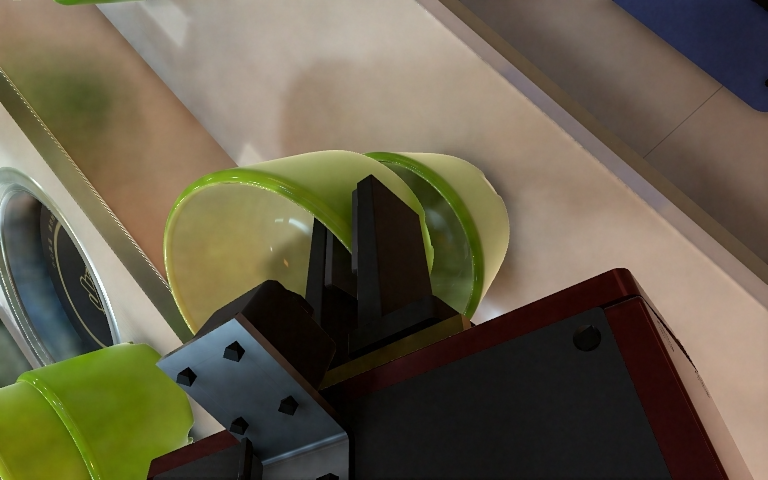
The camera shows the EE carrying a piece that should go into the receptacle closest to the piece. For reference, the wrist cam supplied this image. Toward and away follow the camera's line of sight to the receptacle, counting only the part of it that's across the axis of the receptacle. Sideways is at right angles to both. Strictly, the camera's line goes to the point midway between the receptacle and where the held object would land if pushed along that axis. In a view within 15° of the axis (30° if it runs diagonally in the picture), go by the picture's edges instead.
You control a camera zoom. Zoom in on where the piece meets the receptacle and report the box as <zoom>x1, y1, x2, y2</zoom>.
<zoom>100, 50, 510, 460</zoom>
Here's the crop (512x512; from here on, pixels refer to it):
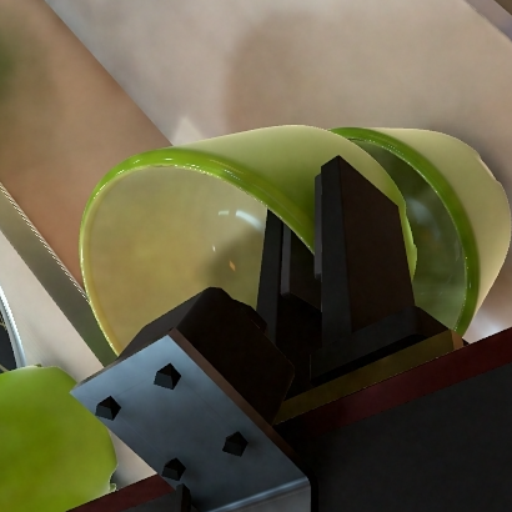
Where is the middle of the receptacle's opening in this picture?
(352, 259)
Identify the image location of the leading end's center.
(313, 232)
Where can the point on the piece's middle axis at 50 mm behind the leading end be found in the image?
(243, 292)
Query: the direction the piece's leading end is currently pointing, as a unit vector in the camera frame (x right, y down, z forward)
[0.42, -0.42, 0.81]
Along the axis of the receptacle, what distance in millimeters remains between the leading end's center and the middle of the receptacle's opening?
13.1 mm
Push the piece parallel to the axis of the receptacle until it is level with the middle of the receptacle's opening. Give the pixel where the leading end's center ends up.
(332, 224)
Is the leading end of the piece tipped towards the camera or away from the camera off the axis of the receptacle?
Away
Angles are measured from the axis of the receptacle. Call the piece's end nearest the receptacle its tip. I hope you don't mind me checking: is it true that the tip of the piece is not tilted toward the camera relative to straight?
Yes
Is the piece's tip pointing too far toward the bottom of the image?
No
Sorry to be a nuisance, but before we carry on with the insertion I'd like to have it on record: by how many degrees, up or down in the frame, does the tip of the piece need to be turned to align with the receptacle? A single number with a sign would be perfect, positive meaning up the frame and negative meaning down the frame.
-10°
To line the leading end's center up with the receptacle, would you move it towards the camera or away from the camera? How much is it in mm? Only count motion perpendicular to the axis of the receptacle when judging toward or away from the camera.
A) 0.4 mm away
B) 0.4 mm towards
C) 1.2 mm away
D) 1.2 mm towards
D
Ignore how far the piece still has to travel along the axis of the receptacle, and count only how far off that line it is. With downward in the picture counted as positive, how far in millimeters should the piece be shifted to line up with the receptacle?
+17.6 mm
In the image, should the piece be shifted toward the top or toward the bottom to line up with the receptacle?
Toward the bottom
